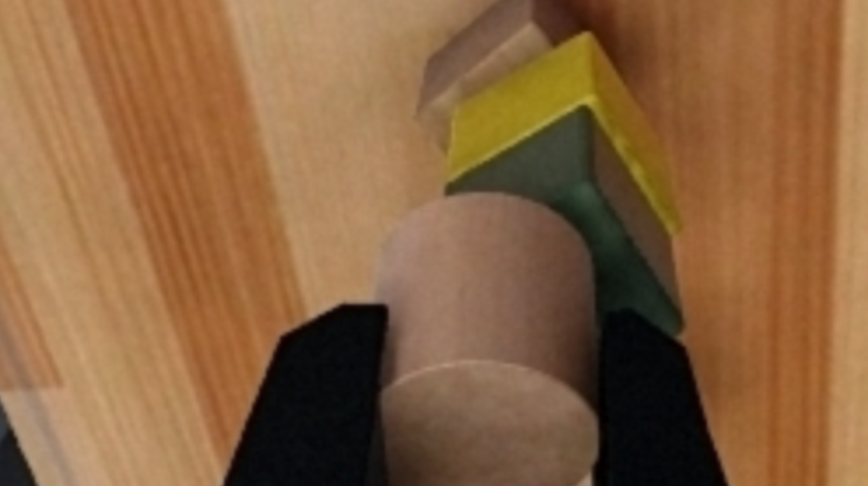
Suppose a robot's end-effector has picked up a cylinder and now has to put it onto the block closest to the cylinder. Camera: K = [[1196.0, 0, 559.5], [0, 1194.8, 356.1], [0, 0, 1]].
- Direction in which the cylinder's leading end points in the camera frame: [-0.02, -0.74, 0.67]
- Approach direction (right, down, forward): [-0.01, -0.57, 0.82]
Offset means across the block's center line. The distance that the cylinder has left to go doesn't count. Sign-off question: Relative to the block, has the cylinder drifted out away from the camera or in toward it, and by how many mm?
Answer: In toward the camera, 7.4 mm
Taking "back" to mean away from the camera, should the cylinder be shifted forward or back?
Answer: back
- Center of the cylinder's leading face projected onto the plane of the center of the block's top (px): (486, 256)
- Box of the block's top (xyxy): [423, 182, 691, 413]
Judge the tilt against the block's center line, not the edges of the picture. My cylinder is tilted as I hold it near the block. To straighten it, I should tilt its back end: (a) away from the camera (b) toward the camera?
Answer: b
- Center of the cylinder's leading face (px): (485, 274)
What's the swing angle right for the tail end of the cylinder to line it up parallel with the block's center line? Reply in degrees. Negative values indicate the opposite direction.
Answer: -1
